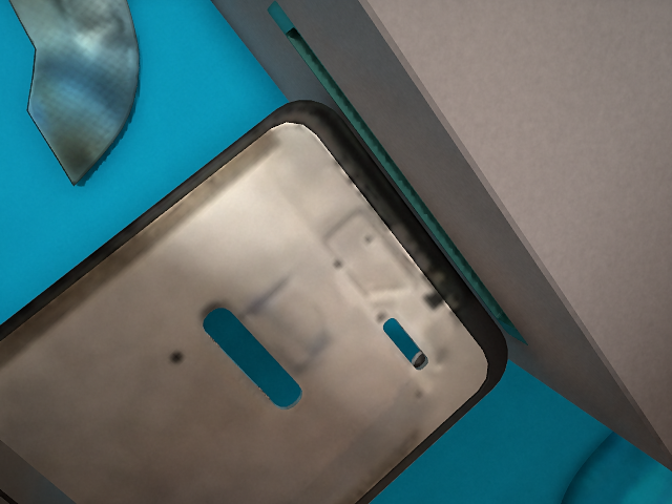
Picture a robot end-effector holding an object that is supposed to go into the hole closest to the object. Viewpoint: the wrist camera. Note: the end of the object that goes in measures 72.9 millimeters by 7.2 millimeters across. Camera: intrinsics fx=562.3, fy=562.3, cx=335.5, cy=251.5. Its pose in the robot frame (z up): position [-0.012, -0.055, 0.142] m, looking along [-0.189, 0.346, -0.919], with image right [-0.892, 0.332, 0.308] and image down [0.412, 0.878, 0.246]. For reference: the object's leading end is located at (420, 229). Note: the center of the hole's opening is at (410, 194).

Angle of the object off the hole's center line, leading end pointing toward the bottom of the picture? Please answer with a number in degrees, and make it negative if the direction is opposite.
0

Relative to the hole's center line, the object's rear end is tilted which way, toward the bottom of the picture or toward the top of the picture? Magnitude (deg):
0°

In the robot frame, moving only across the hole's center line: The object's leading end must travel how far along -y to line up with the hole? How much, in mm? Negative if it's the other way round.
+9

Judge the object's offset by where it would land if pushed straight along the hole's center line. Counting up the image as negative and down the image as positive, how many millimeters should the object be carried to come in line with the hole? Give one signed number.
-7 mm

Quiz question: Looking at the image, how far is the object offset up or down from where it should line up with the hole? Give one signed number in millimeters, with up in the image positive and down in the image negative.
-7 mm
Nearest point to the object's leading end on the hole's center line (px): (403, 199)
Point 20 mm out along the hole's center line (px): (332, 263)

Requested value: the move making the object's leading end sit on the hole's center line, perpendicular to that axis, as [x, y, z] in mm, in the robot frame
[2.7, -8.5, 3.4]
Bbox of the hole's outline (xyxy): [284, 26, 516, 330]

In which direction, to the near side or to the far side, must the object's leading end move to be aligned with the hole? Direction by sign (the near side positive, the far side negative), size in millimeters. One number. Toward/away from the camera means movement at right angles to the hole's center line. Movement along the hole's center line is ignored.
+7
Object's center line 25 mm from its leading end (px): (328, 311)
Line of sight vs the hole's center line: 76°

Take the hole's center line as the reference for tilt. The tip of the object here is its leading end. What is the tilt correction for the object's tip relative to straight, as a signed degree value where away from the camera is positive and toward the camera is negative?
-4°

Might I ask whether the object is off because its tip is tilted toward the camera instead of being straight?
No
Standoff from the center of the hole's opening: 2 mm

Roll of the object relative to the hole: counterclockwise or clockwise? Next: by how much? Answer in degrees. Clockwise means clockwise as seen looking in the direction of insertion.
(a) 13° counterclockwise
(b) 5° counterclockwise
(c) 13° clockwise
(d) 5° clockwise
b

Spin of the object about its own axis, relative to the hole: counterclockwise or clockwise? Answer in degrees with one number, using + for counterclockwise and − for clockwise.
+5
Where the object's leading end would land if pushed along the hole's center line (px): (426, 224)
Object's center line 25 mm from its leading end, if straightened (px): (328, 312)

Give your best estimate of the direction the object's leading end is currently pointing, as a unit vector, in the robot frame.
[-0.96, -0.27, -0.06]
